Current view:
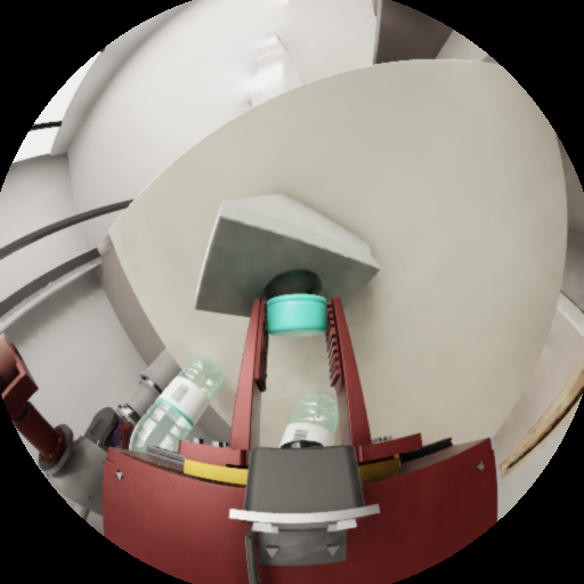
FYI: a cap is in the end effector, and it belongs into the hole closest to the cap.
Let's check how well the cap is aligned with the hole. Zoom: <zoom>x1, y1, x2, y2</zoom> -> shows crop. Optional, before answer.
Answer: <zoom>240, 220, 360, 340</zoom>
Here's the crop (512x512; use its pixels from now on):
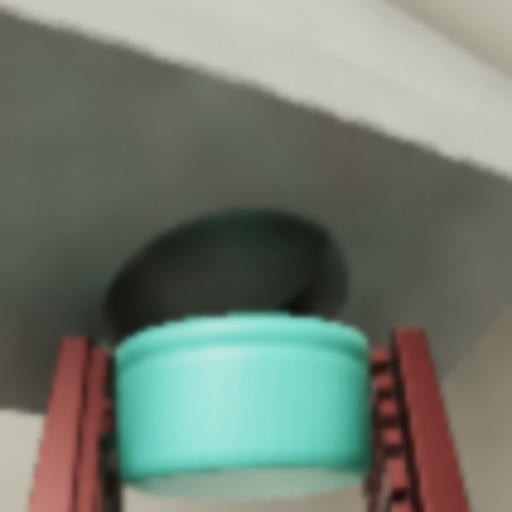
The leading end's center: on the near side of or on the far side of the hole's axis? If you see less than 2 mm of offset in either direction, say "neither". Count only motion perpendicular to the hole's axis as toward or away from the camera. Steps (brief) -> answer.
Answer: Leading end at (242, 355), hole at (227, 307)
Gap along the axis ≈ 9.1 mm
Pushed straight in, it lands at (227, 304)
Its miss has a component of 2.5 px to the near side
Scale that way ≈ 4.73 px/mm
Offset = 2.5 / 4.73 = 0.5 mm
So: neither
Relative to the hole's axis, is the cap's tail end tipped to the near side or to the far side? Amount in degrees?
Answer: far side, 21°
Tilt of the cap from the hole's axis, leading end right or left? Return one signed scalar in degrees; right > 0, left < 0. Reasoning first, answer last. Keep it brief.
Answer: Leading end at (242, 355)
10 mm back along its center line: (244, 430)
If it were straight, that would be at (260, 416)
The difference has a component of 19.3 px left
At about 7.87 px/mm, that's 19.3 / 7.87 = 2.5 mm
Its tail end leans asin(2.5 / 10) = 14° that way, so its leading end points right
So: 14
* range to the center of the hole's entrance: 12.5 cm
